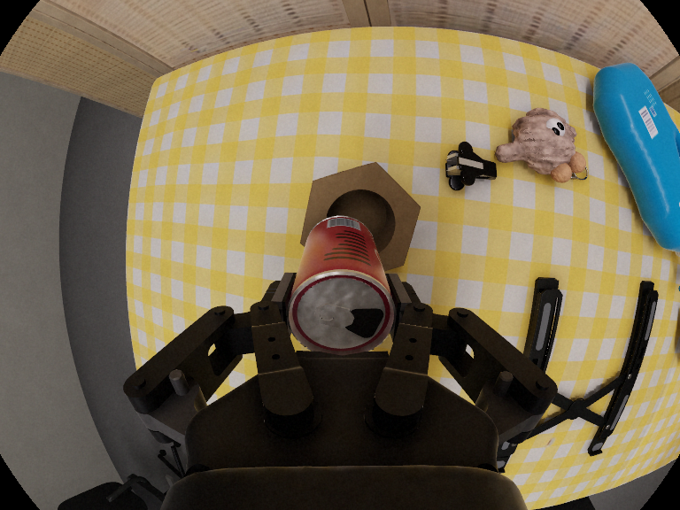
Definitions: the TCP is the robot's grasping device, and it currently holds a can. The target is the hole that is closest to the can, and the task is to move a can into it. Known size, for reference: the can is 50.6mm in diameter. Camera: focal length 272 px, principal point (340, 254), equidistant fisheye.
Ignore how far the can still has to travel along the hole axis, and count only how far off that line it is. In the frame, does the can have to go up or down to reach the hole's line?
It has to go up in the frame.
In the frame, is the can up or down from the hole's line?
It's down from the line in the frame.
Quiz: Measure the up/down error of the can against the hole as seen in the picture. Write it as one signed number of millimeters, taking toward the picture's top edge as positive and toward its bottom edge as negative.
-16.2 mm
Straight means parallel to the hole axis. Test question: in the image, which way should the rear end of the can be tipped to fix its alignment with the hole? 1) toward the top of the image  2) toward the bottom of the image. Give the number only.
1
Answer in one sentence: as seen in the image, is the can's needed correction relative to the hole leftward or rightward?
Its needed correction is rightward.
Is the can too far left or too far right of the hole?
left
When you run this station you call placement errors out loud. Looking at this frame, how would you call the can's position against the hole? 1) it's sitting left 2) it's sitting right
1
